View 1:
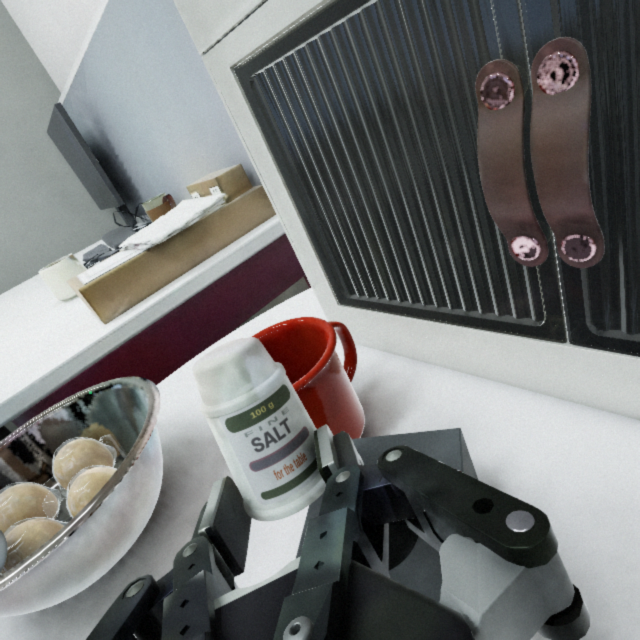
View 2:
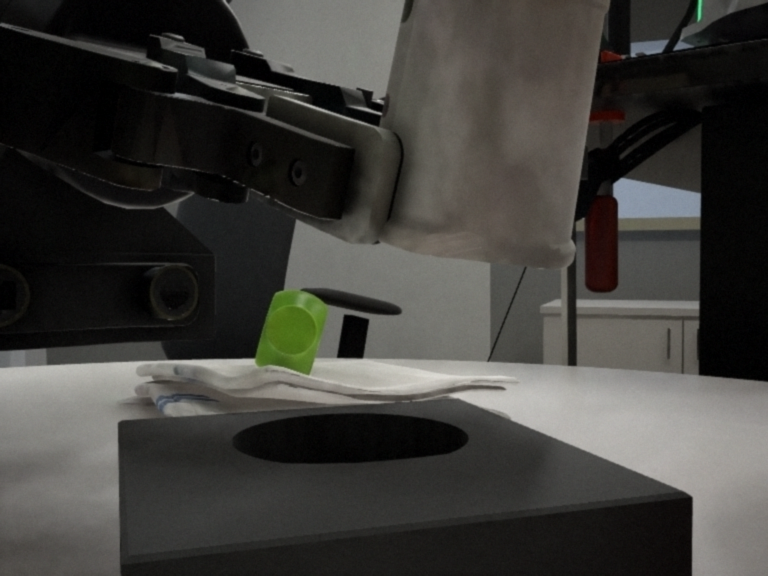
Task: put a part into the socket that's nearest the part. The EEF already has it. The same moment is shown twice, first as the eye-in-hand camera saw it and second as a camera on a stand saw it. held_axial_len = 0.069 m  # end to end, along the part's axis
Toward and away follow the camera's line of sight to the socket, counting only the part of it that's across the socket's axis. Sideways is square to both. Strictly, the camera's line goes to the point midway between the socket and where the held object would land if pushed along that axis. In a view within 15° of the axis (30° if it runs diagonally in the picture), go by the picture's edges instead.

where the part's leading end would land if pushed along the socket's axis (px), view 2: (462, 424)
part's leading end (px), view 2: (462, 243)
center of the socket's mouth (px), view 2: (350, 436)
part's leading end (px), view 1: (291, 483)

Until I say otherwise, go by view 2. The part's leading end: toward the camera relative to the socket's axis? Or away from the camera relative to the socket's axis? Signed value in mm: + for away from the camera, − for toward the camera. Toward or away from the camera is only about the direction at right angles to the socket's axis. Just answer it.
11.1

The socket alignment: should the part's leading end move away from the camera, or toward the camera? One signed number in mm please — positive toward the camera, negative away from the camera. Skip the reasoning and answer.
11.1
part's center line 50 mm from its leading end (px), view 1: (241, 387)
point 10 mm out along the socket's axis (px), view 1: (365, 511)
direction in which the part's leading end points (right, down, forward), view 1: [0.41, 0.89, 0.21]

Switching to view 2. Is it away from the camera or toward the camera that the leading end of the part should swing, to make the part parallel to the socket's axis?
toward

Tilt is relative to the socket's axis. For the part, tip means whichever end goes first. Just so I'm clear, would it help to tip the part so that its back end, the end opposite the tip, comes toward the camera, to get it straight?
No
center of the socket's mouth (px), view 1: (372, 523)
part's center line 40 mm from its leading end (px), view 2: (502, 42)
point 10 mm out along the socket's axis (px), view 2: (350, 384)

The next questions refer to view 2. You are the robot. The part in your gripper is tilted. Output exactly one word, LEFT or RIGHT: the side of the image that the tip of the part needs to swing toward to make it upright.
RIGHT
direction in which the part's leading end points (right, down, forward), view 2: [-0.17, 0.95, 0.25]
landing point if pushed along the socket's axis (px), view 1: (324, 530)
